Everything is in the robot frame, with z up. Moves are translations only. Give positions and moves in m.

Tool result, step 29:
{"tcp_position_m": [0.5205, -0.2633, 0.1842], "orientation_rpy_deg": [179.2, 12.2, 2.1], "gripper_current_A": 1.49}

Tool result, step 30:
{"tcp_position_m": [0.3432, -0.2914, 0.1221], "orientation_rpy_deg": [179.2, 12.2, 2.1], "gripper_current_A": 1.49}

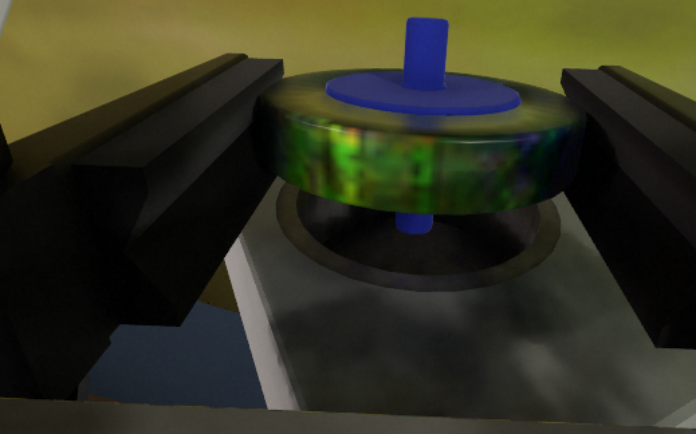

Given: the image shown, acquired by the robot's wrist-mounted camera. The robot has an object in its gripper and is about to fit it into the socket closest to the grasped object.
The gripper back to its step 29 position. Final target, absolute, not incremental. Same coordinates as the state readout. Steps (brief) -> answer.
Now at [0.3432, -0.2914, 0.1221]
Move by [0.1773, 0.0281, 0.0621]
x: 0.3432 + 0.1773 = 0.5205
y: -0.2914 + 0.0281 = -0.2633
z: 0.1221 + 0.0621 = 0.1842
Answer: [0.5205, -0.2633, 0.1842]
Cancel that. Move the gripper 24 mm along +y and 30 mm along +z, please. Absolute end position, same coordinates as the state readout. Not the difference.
[0.3432, -0.2674, 0.1521]
